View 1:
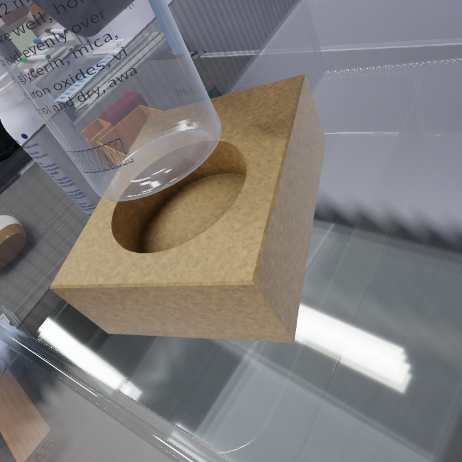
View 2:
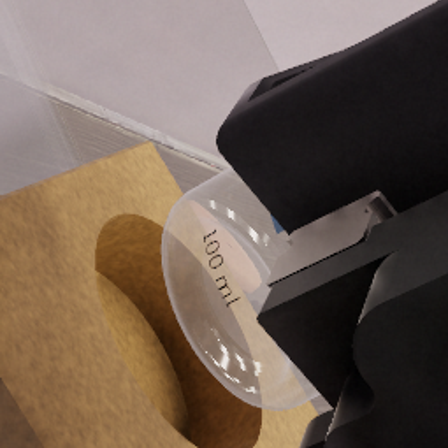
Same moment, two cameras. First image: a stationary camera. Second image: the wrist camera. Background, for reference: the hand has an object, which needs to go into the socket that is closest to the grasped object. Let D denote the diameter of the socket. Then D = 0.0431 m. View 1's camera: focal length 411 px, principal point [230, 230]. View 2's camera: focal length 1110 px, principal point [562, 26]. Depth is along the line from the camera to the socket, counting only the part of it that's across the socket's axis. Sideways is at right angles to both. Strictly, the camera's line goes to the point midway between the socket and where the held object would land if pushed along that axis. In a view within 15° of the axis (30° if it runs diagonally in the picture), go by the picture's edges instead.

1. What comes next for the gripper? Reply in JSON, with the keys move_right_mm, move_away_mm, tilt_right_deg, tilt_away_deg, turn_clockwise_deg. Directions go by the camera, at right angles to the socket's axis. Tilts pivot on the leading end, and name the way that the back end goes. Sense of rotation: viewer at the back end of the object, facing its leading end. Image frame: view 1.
{"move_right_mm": -1.3, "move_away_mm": -1.3, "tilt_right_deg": -4, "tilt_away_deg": -6, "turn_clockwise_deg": 0}
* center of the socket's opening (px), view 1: [176, 191]
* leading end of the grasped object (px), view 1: [160, 160]
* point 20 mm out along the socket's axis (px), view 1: [137, 136]
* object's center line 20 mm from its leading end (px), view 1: [121, 92]
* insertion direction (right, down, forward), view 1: [0.40, 0.63, 0.67]
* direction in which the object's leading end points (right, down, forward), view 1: [0.38, 0.73, 0.57]
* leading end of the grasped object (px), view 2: [234, 302]
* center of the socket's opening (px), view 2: [184, 331]
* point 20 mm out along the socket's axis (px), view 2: [292, 267]
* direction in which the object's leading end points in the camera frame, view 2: [-0.86, 0.49, 0.13]
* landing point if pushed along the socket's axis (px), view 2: [180, 334]
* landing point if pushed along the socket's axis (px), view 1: [178, 186]
